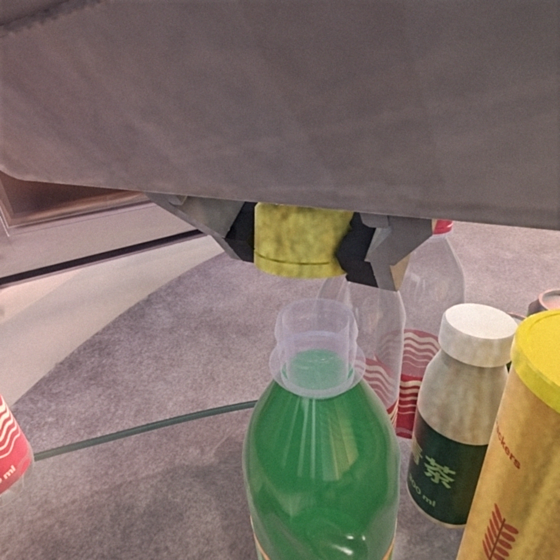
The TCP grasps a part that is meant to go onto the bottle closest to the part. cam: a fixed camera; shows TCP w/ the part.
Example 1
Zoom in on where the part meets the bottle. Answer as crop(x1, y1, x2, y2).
crop(200, 200, 400, 400)
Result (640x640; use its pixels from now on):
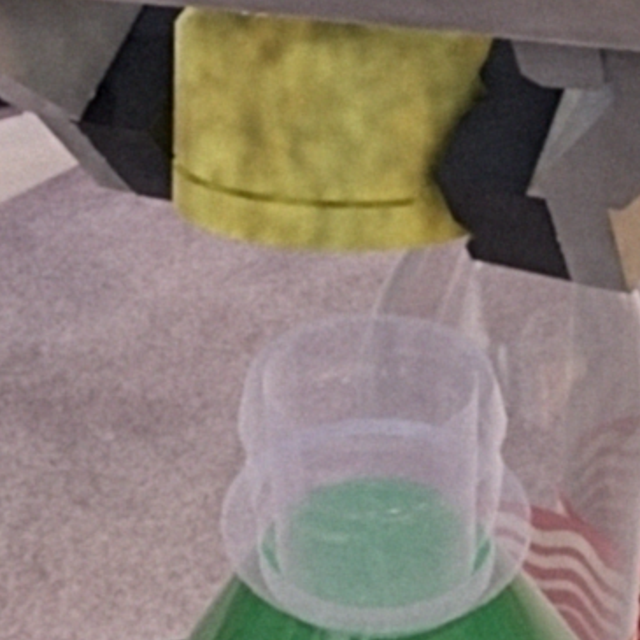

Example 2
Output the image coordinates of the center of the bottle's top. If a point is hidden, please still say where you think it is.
(368, 375)

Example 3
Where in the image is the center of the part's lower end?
(331, 201)

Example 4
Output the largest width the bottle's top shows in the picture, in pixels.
253

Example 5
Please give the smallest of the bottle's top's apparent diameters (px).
140

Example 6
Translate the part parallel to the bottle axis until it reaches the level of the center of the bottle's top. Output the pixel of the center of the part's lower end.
(338, 350)

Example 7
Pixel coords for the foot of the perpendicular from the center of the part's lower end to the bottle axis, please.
(363, 222)

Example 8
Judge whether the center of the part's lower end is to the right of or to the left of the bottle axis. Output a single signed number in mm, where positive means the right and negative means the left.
-3

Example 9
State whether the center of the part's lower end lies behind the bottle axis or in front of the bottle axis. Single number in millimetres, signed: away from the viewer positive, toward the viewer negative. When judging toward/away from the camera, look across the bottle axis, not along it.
+5

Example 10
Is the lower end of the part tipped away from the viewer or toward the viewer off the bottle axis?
toward

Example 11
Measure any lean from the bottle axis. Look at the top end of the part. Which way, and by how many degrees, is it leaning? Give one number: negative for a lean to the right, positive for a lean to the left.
-4.8°
